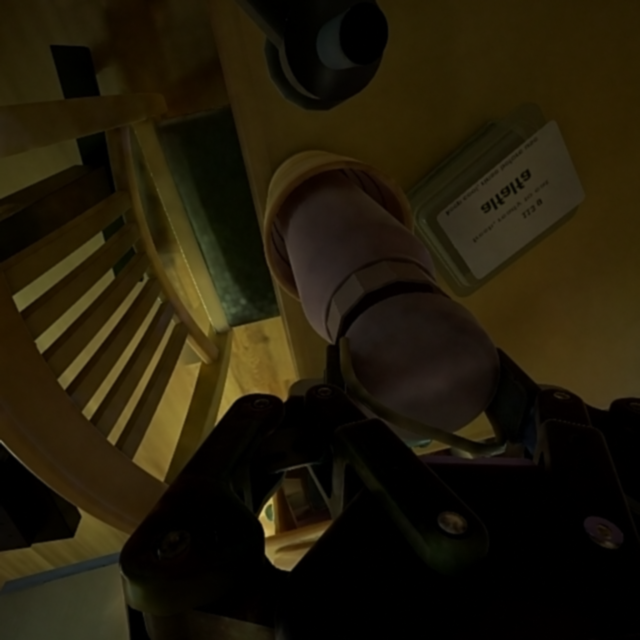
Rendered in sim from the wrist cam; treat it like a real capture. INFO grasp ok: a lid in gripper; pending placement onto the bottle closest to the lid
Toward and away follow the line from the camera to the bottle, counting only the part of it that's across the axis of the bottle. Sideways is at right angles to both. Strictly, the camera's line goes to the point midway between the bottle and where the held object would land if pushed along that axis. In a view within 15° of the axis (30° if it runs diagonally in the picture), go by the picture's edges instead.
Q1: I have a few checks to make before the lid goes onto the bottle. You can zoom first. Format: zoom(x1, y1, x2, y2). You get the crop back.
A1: zoom(320, 260, 570, 510)
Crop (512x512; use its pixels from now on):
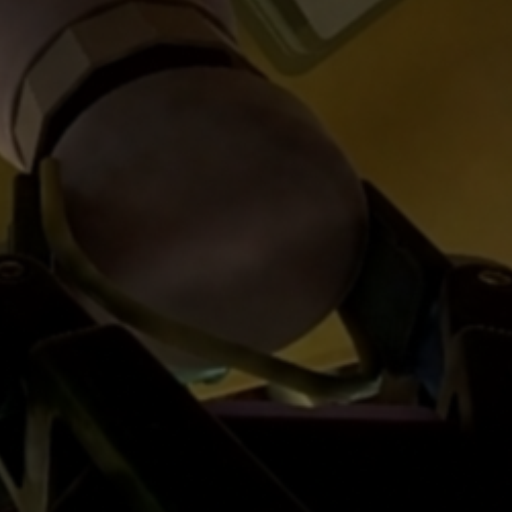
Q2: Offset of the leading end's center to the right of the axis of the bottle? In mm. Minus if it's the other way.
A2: 0.2
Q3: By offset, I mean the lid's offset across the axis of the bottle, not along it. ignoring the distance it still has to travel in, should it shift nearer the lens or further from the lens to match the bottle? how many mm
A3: nearer the lens, 7.9 mm
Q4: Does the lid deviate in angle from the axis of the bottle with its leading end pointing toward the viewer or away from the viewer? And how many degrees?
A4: away, 9 degrees
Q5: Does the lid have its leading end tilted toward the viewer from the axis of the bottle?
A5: no
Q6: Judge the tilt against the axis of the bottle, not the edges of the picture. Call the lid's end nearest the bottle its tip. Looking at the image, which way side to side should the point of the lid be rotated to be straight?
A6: Left
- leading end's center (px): (186, 200)
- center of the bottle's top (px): (156, 153)
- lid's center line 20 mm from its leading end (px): (207, 261)
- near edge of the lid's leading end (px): (118, 85)
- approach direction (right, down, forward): [-0.17, -0.51, 0.84]
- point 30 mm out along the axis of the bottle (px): (214, 247)
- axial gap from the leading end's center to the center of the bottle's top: 8.1 mm
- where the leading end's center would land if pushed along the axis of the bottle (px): (172, 177)
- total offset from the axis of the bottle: 7.9 mm
